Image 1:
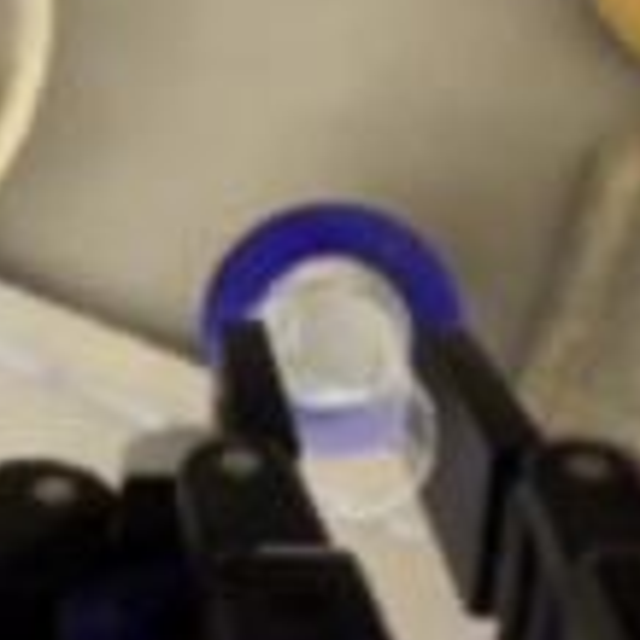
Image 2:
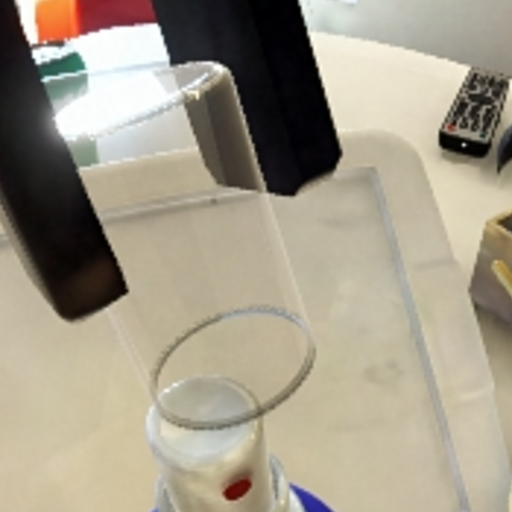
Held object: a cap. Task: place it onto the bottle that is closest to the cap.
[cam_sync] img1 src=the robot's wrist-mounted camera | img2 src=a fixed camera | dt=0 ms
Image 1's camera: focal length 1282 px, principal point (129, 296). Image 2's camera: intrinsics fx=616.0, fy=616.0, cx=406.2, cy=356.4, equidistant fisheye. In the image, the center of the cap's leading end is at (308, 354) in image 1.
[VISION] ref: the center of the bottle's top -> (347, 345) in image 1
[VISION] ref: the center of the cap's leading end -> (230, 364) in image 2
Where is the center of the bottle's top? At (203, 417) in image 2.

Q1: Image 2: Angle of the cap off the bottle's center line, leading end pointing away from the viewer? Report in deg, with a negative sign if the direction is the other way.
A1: -9

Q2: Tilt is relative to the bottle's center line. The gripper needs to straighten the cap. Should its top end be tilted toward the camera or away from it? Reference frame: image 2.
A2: toward

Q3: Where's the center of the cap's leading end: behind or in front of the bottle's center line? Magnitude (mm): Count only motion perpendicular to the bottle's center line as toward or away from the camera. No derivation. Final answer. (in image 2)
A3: behind, 4.0 mm

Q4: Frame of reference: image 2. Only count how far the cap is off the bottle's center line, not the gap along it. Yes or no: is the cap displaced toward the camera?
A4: No

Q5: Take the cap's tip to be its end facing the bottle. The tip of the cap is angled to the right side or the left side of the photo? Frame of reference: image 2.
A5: It is angled to the right side.

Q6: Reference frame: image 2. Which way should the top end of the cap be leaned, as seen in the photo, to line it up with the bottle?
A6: Right

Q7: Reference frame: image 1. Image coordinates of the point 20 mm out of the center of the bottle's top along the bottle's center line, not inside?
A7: (355, 353)

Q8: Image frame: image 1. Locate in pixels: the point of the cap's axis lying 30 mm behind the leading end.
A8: (344, 424)

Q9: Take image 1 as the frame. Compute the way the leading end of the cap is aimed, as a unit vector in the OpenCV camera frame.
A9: [-0.02, -0.25, 0.97]

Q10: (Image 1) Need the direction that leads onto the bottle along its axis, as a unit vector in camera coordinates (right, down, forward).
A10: [0.11, -0.01, 0.99]

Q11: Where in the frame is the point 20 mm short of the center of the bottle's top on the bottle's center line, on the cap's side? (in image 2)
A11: (184, 302)

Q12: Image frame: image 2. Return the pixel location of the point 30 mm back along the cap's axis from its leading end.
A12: (149, 155)

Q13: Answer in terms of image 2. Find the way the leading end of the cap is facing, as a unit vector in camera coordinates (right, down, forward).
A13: [0.13, 0.74, 0.66]

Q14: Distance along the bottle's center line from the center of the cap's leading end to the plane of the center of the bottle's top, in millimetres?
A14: 5.0 mm

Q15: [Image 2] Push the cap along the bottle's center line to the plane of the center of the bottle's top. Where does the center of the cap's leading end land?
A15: (233, 389)

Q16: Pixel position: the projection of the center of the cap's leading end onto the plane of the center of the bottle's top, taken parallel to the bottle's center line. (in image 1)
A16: (307, 353)
